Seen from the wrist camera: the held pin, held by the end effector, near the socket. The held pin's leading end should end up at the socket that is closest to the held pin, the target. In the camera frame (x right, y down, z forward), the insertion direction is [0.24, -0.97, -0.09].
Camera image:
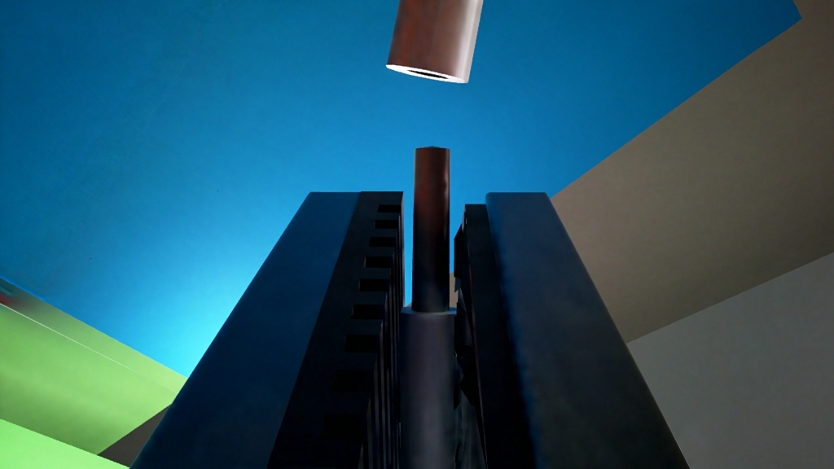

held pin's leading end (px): [432, 145]
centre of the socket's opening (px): [427, 73]
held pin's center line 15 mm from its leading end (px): [430, 312]
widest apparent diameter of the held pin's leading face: 36 px
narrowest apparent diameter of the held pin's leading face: 3 px
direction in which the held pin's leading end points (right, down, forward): [0.01, -1.00, -0.02]
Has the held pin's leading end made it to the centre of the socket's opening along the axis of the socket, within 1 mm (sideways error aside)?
no
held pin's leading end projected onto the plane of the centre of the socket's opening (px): [445, 90]
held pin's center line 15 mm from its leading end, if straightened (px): [393, 305]
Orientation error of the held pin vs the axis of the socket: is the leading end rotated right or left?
left
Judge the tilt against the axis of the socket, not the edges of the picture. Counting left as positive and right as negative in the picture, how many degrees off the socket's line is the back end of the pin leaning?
-13.1°
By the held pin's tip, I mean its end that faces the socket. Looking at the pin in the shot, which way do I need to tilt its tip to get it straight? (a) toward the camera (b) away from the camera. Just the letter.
a
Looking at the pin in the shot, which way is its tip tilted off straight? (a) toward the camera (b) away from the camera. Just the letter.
b
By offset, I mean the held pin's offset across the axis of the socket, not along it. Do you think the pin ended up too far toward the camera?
No
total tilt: 13.7 deg
